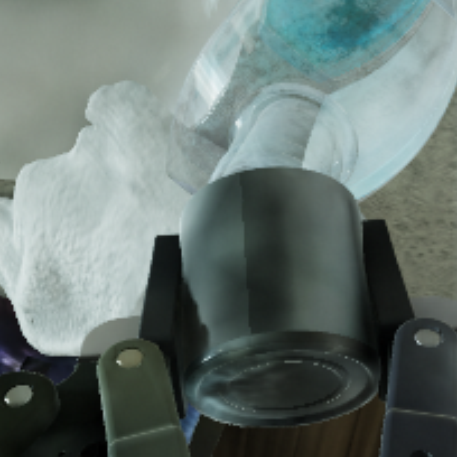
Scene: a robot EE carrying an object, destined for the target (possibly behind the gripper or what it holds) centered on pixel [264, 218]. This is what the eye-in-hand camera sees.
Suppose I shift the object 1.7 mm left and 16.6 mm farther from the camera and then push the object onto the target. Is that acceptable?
No. Swing the object's rear end 20° left and 16° closer to the camera, pivoting on its leading end. Then make that move, and push it straight on.
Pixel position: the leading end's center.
(270, 221)
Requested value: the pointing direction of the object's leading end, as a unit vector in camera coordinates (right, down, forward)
[-0.08, -0.74, 0.67]
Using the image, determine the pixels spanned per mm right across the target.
3.6
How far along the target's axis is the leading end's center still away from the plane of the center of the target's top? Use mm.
23.2 mm
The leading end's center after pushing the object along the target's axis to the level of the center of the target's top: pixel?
(287, 172)
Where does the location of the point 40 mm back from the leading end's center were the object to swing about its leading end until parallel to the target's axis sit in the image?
(228, 335)
